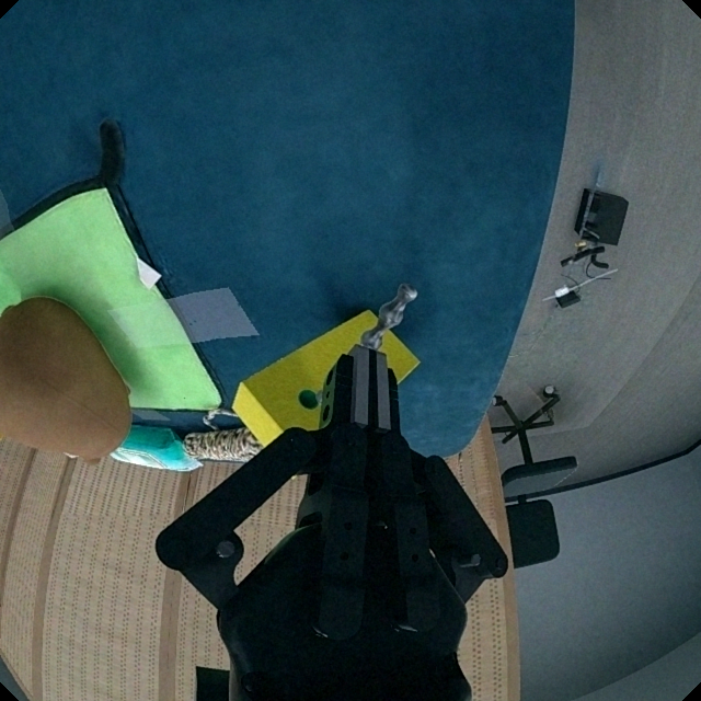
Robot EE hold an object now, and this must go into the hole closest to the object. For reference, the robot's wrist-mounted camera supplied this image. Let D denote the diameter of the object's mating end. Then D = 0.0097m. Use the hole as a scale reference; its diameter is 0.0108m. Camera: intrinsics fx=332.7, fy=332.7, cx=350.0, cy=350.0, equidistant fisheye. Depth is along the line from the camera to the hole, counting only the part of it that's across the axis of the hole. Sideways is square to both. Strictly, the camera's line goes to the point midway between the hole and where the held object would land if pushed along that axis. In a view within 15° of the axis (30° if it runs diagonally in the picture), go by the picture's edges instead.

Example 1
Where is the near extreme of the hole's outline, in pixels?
(303, 405)
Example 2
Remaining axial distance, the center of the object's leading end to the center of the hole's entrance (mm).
7 mm
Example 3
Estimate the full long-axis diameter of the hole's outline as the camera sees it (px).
20
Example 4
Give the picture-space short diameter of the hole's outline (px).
16
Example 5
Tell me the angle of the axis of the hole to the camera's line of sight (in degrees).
35
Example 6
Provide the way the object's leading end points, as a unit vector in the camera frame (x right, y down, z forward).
[-0.44, 0.59, 0.68]
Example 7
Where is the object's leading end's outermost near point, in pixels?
(319, 404)
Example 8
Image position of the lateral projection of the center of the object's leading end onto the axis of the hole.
(313, 393)
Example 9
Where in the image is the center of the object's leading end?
(323, 399)
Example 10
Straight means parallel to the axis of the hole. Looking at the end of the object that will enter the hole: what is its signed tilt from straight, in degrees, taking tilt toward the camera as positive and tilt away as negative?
2°
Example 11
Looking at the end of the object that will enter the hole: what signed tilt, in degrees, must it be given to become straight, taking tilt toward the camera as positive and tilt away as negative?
-2°
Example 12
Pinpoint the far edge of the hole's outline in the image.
(313, 393)
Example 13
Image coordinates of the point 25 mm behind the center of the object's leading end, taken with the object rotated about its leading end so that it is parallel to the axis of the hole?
(343, 375)
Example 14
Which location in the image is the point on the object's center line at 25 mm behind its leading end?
(343, 374)
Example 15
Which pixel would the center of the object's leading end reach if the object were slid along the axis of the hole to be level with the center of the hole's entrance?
(319, 404)
